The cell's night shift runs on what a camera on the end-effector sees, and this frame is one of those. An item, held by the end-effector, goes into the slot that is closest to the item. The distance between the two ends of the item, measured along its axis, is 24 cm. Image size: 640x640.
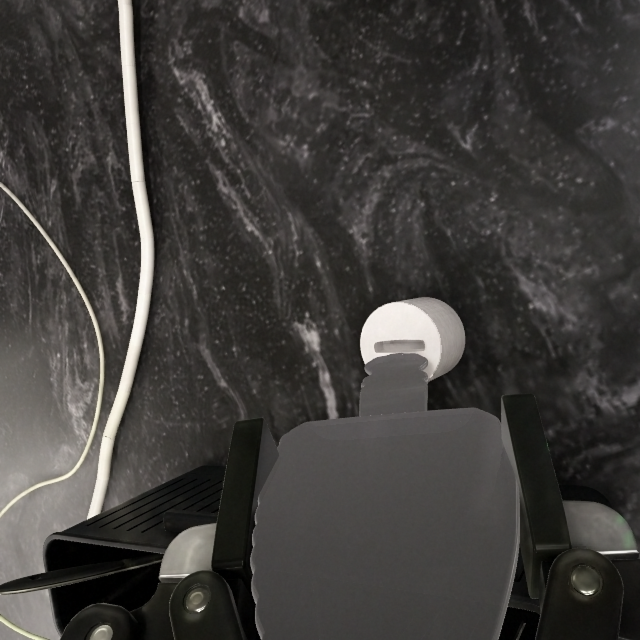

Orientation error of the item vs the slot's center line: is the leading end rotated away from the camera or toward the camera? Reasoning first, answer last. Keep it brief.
Leading end at (396,356)
50 mm back along its center line: (394,378)
If it were straight, that would be at (345,374)
The difference has a component of 40.3 px toward the camera
At about 2.22 px/mm, that's 40.3 / 2.22 = 18.2 mm
Its tail end leans asin(18.2 / 50) = 21° that way, so its leading end points away from the camera
=> Away
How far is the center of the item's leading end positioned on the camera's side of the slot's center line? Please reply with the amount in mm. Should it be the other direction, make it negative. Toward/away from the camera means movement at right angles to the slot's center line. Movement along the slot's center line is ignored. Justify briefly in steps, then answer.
Leading end at (396,356), slot at (398,346)
Gap along the axis ≈ 2.1 mm
Pushed straight in, it lands at (398,355)
Its miss has a component of 3.6 px away from the camera
Scale that way ≈ 1.93 px/mm
Offset = 3.6 / 1.93 = 1.9 mm
=> -1.9
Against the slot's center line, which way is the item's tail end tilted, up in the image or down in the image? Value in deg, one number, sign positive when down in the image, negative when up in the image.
9
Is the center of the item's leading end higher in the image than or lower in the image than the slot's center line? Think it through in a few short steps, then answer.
Leading end at (396,356), slot at (398,346)
Gap along the axis ≈ 2.1 mm
Pushed straight in, it lands at (398,355)
Its miss has a component of 8.5 px down in the image
Scale that way ≈ 2.13 px/mm
Offset = 8.5 / 2.13 = 4.0 mm
=> Lower
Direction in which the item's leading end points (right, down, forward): [0.13, -0.12, 0.98]
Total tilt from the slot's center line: 23°
